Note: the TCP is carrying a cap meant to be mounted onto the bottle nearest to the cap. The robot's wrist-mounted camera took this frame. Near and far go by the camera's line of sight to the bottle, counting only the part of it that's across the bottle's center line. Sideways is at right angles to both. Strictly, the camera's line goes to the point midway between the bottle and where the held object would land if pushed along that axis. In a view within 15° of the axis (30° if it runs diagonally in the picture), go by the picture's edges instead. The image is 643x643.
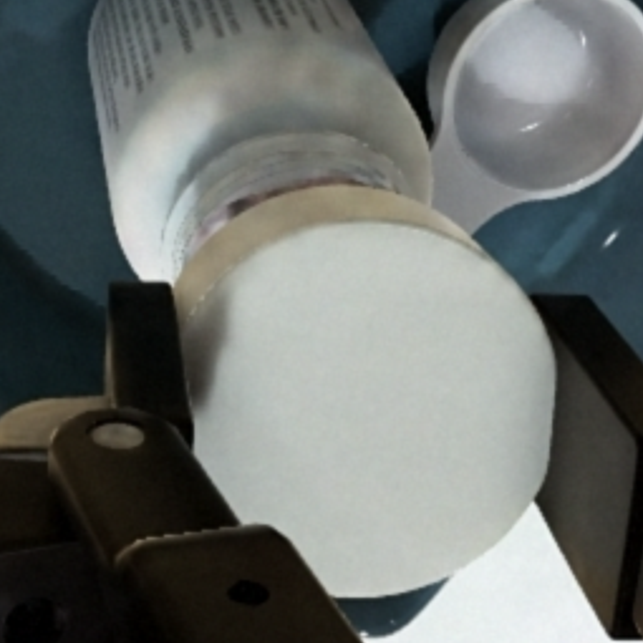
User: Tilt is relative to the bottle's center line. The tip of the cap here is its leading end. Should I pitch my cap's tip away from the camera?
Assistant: No.

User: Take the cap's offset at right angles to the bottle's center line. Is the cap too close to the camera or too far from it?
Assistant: Too close

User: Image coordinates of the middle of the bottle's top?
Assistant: (309, 289)

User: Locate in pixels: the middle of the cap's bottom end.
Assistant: (335, 363)

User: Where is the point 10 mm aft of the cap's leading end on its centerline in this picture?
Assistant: (350, 391)

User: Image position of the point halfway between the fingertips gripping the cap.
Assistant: (335, 357)

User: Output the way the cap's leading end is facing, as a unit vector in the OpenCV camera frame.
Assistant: [0.02, -0.15, 0.99]

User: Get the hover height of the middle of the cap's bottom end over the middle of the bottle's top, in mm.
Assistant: 28.0

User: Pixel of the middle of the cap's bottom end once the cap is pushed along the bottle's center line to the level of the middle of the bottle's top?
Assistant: (291, 238)

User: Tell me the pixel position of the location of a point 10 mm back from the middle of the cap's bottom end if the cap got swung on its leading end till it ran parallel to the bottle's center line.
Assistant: (355, 416)

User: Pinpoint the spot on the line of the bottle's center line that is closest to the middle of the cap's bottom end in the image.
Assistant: (355, 418)
